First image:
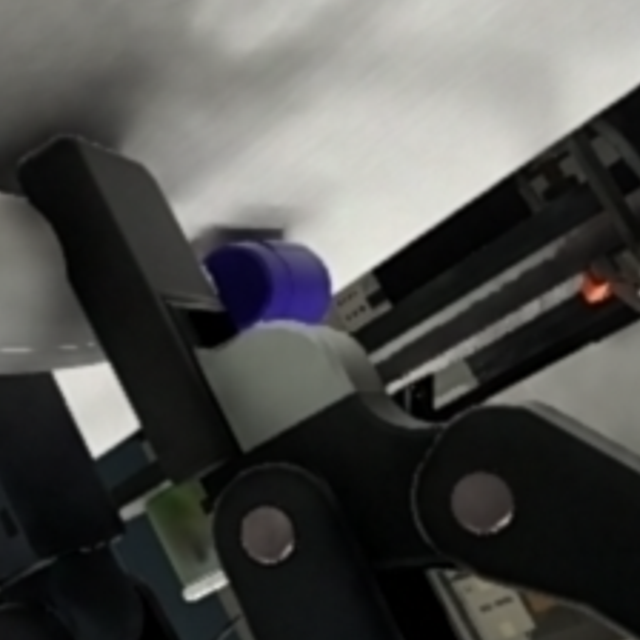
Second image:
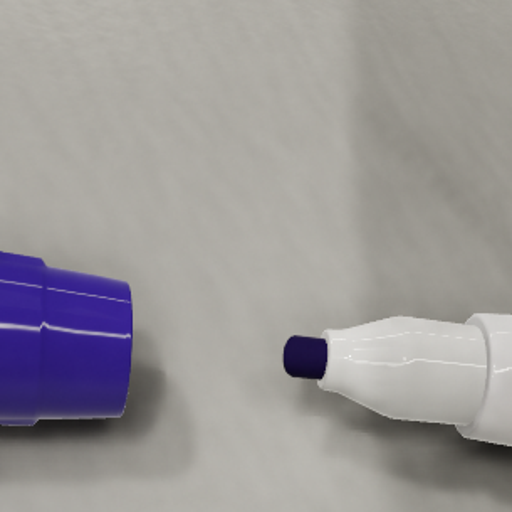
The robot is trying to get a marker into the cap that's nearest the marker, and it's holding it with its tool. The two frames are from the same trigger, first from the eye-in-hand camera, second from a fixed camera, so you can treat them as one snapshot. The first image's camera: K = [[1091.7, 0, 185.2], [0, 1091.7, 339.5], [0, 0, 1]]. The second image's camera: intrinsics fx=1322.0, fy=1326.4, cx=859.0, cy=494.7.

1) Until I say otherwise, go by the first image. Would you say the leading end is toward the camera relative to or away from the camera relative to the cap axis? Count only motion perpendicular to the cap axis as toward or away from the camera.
toward

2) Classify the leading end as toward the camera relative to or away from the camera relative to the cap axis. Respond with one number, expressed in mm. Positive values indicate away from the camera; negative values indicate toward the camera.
-2.7

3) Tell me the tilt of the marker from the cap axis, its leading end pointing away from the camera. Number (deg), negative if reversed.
1

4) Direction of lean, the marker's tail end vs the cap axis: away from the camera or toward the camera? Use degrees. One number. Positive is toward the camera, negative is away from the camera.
1

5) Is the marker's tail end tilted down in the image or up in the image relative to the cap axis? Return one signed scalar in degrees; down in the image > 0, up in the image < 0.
-1

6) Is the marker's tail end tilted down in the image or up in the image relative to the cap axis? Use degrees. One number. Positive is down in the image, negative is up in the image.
-1

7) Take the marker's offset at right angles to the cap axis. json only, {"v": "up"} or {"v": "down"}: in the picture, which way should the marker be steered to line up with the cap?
{"v": "up"}
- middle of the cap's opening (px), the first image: (232, 287)
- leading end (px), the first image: (213, 301)
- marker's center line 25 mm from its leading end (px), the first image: (145, 296)
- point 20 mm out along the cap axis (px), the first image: (184, 285)
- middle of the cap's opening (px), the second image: (123, 349)
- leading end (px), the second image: (280, 354)
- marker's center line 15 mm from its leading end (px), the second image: (416, 369)
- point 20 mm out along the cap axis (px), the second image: (320, 366)
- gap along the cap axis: 15.0 mm
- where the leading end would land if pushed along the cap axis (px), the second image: (128, 340)
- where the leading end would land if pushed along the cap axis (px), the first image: (246, 301)
